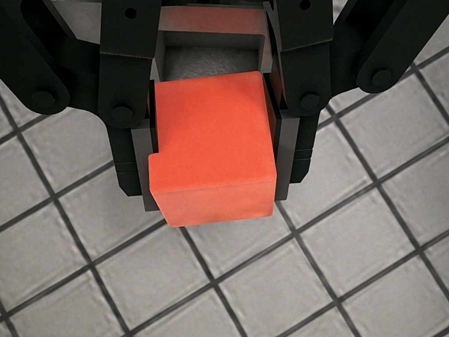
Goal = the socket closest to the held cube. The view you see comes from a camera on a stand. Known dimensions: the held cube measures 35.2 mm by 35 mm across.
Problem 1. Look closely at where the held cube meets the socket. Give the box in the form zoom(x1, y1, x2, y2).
zoom(60, 0, 320, 260)
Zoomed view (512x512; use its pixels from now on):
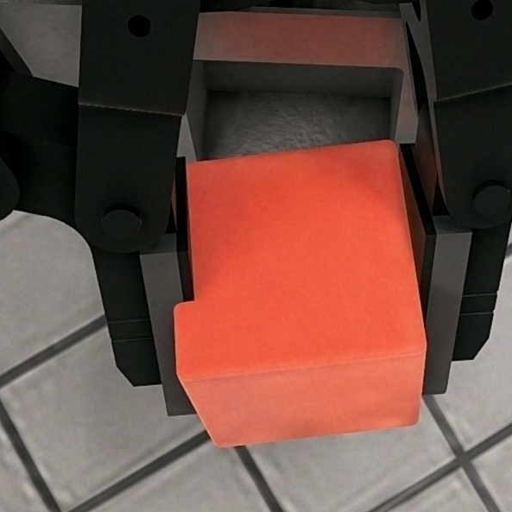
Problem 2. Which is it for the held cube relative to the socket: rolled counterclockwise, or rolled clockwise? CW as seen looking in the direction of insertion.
counterclockwise
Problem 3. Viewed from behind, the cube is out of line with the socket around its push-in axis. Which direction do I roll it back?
Clockwise
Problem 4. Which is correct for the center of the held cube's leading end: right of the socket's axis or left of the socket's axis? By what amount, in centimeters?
right, 0.06 cm
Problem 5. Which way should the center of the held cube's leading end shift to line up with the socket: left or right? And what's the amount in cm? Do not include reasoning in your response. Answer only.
left, 0.06 cm
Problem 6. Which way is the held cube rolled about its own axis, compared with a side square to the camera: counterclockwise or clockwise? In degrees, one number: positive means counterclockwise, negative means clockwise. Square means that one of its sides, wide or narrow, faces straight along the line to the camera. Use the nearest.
2
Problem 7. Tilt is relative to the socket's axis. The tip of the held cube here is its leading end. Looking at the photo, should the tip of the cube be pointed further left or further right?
It should be pointed further right.
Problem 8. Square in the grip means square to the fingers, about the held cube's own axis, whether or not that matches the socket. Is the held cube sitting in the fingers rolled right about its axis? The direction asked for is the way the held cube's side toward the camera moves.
no
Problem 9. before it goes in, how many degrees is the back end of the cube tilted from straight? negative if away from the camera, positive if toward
+3°
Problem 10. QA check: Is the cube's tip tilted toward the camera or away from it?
The tip is tilted 3° away from the camera.
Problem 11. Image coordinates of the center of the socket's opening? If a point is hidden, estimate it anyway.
[291, 125]
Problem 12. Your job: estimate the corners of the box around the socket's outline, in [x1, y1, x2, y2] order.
[174, 58, 404, 181]
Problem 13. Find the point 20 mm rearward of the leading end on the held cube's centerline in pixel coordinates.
[301, 314]
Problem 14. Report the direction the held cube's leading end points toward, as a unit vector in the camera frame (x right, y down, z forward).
[-0.10, -0.91, 0.39]
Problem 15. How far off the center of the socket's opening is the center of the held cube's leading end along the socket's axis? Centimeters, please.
1.59 cm
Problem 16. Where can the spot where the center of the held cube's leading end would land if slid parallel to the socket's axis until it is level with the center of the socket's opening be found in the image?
[295, 125]
